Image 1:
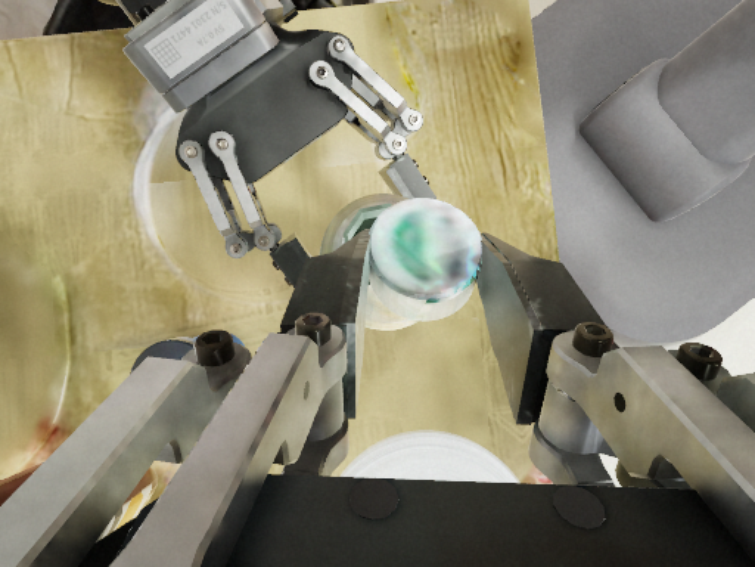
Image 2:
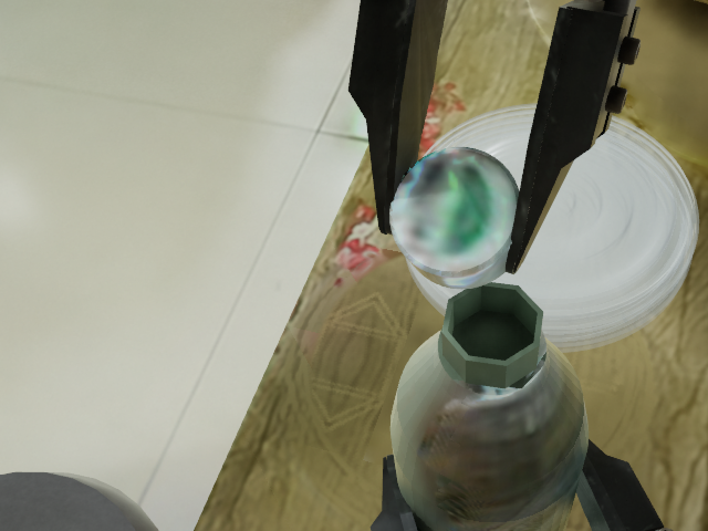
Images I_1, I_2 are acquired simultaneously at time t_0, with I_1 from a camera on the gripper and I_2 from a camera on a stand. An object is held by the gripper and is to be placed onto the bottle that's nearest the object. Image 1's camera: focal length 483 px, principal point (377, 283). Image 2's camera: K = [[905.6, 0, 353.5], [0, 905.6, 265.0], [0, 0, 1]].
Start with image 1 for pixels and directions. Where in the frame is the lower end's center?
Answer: (421, 271)
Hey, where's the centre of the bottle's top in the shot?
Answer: (381, 241)
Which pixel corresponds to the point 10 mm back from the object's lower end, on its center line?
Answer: (424, 253)
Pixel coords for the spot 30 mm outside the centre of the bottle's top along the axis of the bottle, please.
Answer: (379, 224)
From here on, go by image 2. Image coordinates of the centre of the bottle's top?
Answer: (492, 321)
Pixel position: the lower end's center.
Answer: (463, 227)
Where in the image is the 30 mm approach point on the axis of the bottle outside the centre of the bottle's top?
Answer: (495, 245)
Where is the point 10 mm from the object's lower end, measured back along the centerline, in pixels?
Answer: (456, 214)
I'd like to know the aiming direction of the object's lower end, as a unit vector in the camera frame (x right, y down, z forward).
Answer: [0.27, 0.25, 0.93]
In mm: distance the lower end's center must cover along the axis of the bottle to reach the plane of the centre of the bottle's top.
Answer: 18.5 mm
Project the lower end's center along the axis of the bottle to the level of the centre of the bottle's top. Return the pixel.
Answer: (463, 273)
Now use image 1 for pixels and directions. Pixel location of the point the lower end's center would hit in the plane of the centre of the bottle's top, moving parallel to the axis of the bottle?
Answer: (417, 276)
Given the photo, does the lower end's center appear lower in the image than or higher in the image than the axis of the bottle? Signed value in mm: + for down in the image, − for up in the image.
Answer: 11.4
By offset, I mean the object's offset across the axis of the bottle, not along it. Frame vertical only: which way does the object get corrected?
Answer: Toward the top
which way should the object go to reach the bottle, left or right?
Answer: left
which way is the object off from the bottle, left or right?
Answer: right
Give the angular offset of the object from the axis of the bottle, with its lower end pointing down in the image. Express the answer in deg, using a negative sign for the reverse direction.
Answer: 24
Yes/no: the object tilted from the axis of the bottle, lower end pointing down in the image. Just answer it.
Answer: yes
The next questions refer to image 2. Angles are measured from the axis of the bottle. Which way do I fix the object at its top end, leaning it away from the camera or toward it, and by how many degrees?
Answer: Away from the camera, 22°
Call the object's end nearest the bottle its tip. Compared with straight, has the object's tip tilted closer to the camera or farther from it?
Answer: Farther from the camera.
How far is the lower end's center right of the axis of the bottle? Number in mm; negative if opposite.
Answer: -7.2
